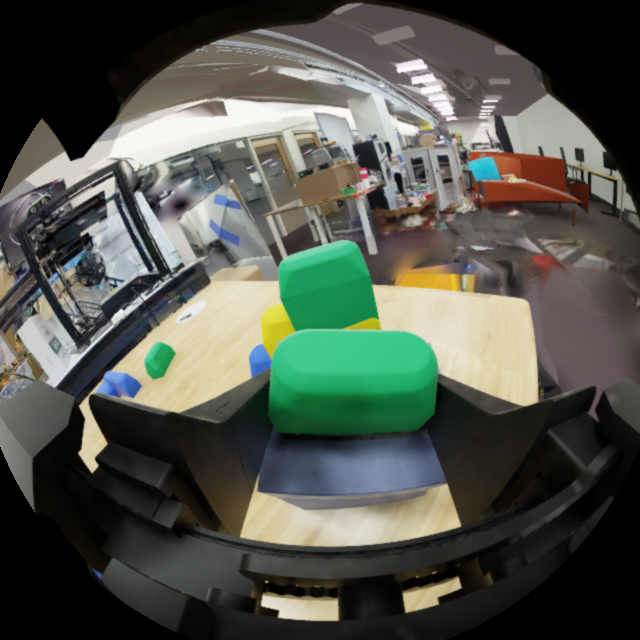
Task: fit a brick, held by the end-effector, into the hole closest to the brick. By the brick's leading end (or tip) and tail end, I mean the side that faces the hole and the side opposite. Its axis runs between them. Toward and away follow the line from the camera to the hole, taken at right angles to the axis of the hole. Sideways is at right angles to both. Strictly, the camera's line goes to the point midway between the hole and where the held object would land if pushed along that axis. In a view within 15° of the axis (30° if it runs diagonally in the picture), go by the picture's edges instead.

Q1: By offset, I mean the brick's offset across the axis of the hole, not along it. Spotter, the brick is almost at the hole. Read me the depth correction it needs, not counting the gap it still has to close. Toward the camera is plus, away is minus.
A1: -3.7 mm
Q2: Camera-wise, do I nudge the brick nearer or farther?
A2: farther
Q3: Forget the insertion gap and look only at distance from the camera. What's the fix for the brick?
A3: Move it away from the camera.
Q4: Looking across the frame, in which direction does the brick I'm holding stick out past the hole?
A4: To the left.
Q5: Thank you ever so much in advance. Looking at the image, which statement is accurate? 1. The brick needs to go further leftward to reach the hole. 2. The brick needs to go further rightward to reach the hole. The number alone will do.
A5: 2
